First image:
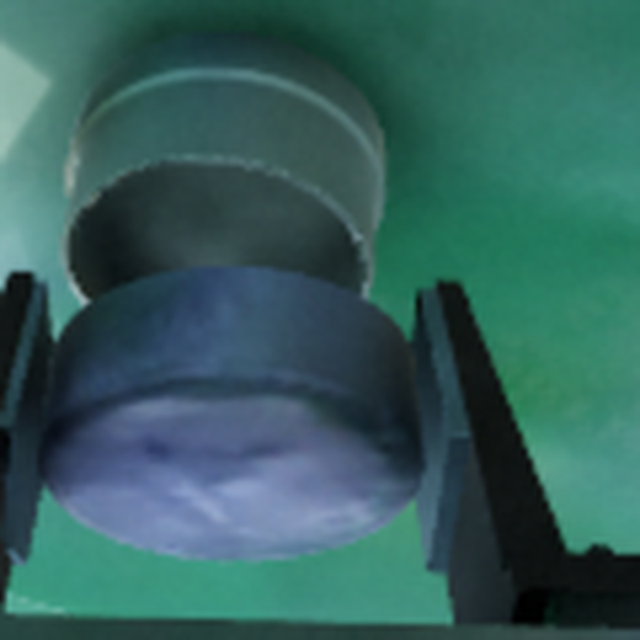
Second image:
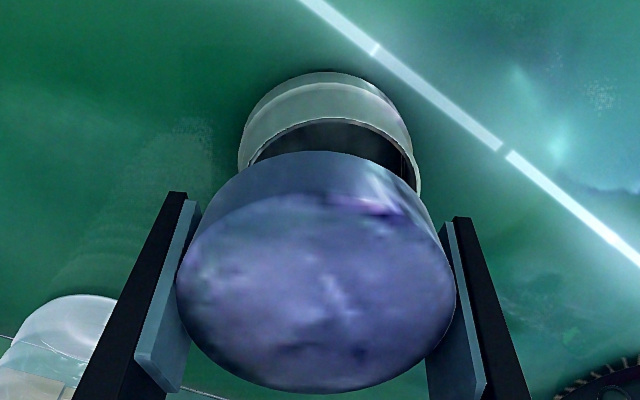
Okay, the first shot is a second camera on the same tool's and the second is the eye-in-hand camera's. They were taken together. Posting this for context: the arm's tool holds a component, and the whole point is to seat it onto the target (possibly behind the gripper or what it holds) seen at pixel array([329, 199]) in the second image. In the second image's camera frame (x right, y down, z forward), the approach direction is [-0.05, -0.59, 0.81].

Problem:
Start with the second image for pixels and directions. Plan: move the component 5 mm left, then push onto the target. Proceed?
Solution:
No. That move goes the wrong way. Swing the component's back end 3 degrees right and 4 degrees to the far side, pivoting on its leading end. Shift the component 5 mm right. Then slide it straight on.
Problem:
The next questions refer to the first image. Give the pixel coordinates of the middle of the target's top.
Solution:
(215, 268)
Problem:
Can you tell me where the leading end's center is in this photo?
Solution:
(232, 378)
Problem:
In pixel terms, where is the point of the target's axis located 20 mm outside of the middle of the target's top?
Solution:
(206, 354)
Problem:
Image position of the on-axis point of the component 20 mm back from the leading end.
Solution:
(230, 483)
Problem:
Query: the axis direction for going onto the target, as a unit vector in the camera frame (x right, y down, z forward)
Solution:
[0.09, -0.77, 0.63]
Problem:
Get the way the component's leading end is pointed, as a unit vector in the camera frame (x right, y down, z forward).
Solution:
[0.03, -0.81, 0.58]
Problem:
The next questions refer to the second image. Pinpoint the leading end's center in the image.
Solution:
(316, 257)
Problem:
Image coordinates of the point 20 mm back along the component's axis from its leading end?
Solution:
(315, 316)
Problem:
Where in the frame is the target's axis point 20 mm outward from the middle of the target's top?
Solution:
(334, 241)
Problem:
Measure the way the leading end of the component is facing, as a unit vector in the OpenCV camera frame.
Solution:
[0.01, -0.54, 0.84]
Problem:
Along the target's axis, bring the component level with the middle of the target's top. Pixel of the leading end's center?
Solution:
(313, 200)
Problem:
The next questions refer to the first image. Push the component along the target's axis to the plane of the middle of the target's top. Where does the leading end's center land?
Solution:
(242, 267)
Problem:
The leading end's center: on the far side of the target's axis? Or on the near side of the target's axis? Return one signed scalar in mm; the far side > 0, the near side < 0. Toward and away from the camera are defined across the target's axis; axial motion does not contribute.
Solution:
-1
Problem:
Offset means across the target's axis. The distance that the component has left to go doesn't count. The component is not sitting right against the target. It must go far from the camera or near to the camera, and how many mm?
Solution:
Far from the camera, by 1 mm.
